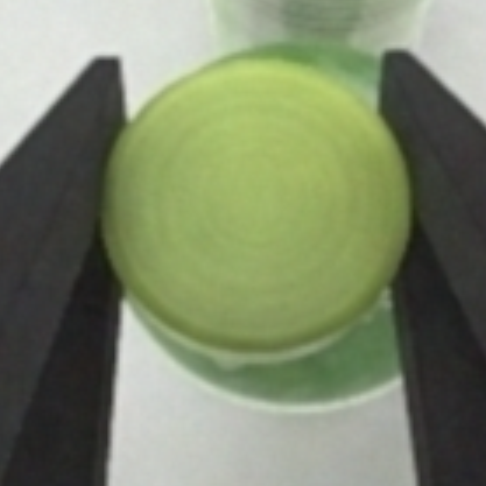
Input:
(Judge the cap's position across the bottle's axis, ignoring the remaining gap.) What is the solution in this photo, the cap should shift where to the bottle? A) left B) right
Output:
B
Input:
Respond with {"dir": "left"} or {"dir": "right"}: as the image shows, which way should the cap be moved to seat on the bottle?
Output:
{"dir": "right"}
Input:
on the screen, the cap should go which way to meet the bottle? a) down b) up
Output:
b
